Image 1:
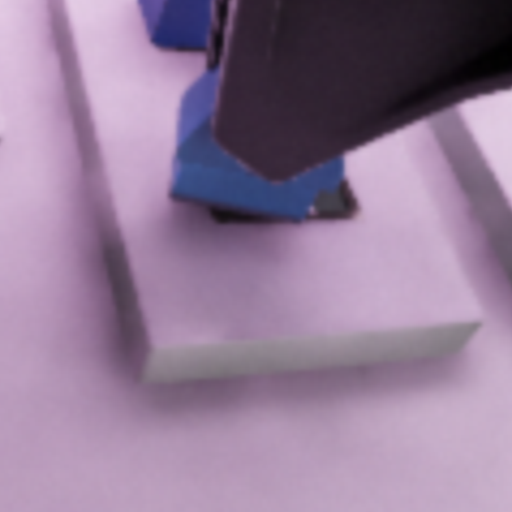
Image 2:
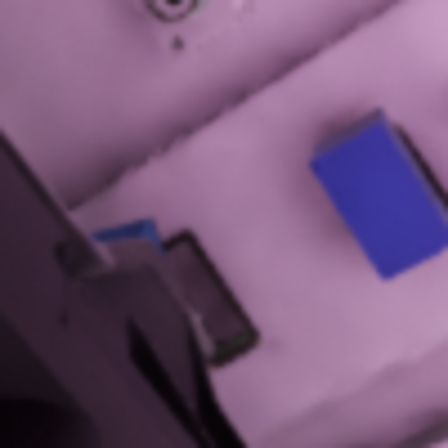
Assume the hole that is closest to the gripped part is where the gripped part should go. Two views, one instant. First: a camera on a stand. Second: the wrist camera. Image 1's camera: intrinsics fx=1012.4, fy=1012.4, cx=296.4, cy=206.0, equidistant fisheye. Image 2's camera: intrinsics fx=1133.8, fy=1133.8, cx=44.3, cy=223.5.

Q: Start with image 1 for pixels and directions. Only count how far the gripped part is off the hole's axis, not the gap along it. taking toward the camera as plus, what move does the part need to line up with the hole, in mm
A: -7.6 mm
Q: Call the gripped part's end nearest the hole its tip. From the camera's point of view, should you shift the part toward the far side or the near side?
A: The far side
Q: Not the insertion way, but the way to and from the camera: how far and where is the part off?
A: 7.6 mm too close to the camera
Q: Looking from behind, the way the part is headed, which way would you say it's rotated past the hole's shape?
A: Clockwise.
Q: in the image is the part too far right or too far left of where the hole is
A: too far left
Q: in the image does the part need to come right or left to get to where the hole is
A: right
